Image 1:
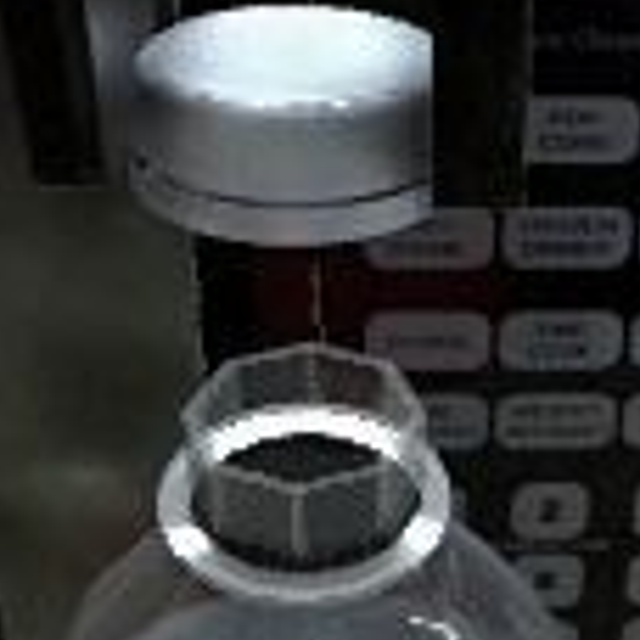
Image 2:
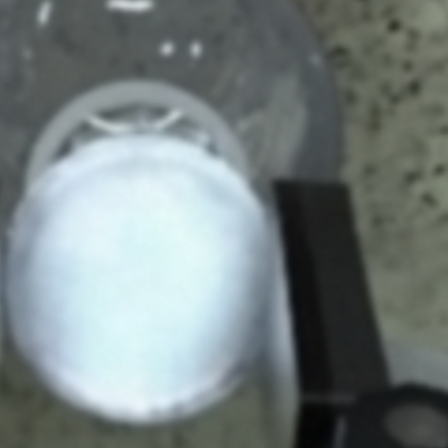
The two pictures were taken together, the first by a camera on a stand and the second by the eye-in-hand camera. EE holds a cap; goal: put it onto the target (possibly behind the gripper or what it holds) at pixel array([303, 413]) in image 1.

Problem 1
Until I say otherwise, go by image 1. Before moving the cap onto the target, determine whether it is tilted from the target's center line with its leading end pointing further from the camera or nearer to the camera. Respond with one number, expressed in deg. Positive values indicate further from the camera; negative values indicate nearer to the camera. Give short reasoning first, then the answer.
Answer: Leading end at (293, 179)
10 mm back along its center line: (292, 69)
If it were straight, that would be at (290, 75)
The difference has a component of 7.3 px further from the camera
At about 5.53 px/mm, that's 7.3 / 5.53 = 1.3 mm
Its tail end leans asin(1.3 / 10) = 7° that way, so its leading end points nearer to the camera
Answer: -7
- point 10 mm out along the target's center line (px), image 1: (300, 326)
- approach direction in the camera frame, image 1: [-0.06, 0.85, 0.52]
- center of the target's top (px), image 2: (140, 213)
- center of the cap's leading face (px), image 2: (139, 271)
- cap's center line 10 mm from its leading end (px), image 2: (140, 285)
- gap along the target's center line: 25.7 mm
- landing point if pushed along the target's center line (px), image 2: (139, 215)
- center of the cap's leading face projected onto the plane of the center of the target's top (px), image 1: (301, 414)
